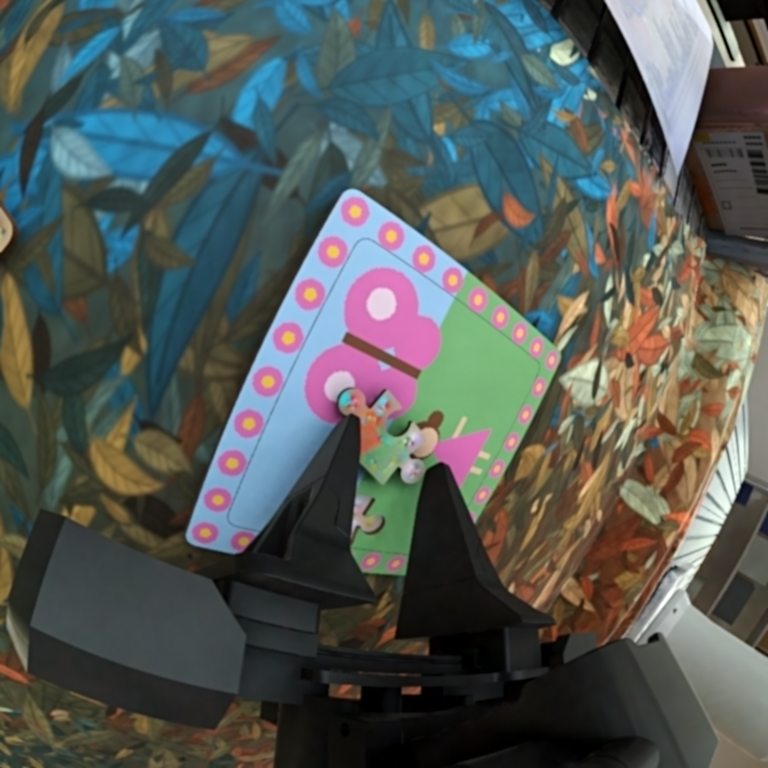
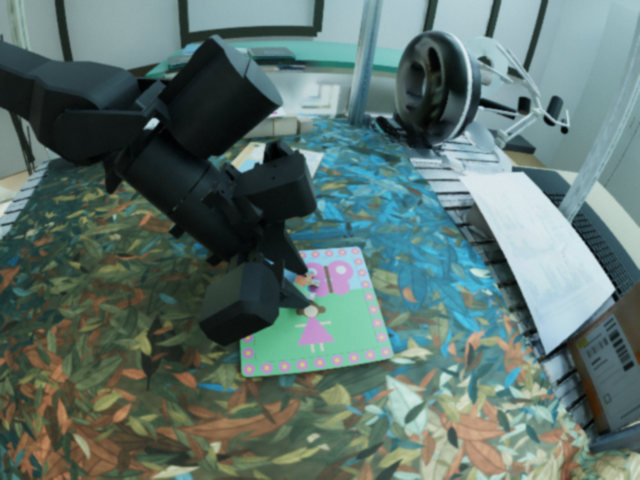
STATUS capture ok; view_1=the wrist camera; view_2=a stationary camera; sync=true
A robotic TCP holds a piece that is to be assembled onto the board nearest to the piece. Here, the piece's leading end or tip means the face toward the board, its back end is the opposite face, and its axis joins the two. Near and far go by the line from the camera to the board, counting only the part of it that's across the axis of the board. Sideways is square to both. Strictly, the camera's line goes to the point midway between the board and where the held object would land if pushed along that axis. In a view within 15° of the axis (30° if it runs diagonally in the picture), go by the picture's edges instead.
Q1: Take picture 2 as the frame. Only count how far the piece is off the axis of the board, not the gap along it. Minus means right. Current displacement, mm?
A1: 6.3 mm

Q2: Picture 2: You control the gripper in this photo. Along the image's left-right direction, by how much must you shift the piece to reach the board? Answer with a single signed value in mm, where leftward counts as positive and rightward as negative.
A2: -6.3 mm

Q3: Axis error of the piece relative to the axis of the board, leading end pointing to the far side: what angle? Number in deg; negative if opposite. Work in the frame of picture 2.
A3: -6

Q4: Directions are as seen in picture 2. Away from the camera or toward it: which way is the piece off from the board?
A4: away

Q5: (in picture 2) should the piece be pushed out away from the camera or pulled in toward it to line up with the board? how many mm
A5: pulled in toward the camera, 14.7 mm

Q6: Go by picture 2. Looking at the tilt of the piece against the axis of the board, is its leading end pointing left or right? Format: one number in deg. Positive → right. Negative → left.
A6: -1

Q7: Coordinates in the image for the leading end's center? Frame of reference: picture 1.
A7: [382, 437]

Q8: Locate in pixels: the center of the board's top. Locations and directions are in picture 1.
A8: [409, 437]

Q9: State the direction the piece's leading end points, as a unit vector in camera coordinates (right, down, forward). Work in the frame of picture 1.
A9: [-0.40, -0.21, 0.89]

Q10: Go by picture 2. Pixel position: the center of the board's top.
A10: [309, 303]

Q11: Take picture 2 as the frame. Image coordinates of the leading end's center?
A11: [304, 289]

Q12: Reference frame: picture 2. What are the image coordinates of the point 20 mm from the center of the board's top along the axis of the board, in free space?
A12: [310, 293]

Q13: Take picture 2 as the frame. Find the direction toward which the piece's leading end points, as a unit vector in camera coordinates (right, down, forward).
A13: [-0.10, 0.76, 0.65]

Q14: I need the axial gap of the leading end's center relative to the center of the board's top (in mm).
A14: 4.5 mm

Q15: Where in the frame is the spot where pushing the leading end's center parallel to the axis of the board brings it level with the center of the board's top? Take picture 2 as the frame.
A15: [304, 291]

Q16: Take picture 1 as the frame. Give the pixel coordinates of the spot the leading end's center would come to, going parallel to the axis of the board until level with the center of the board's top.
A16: [377, 433]
